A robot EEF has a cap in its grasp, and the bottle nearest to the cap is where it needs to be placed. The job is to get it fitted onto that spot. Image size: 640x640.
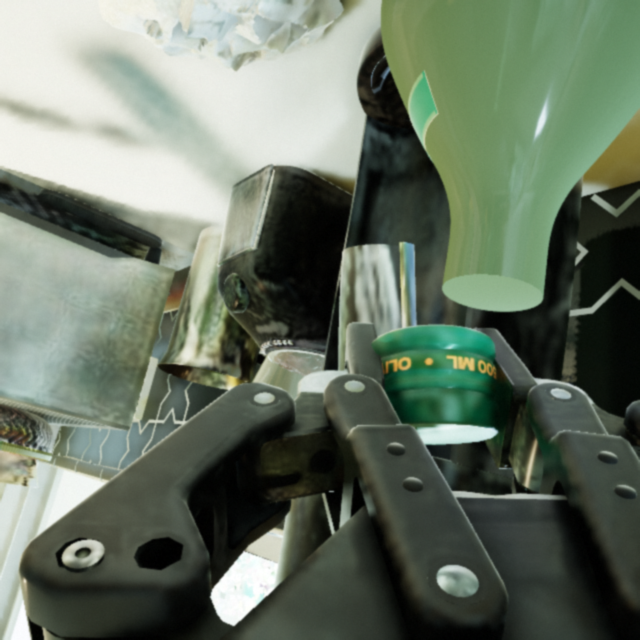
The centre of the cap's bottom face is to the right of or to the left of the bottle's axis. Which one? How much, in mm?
left, 13.2 mm
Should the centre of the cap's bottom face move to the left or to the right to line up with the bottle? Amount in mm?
right, 13.2 mm
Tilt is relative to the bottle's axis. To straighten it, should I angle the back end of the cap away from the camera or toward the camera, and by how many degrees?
Away from the camera, 2 degrees
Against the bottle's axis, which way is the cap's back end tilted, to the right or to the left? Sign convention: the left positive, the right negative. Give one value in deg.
-10
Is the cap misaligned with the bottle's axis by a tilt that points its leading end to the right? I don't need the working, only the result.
no
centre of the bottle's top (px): [491, 294]
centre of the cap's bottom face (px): [431, 343]
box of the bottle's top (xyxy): [441, 274, 542, 311]
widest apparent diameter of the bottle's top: 102 px
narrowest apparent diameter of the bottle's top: 36 px
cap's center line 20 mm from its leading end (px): [433, 421]
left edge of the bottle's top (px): [441, 288]
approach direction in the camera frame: [0.20, -0.94, 0.29]
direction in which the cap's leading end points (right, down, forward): [0.03, -0.94, 0.35]
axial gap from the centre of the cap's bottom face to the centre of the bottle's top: 15.7 mm
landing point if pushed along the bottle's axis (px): [439, 286]
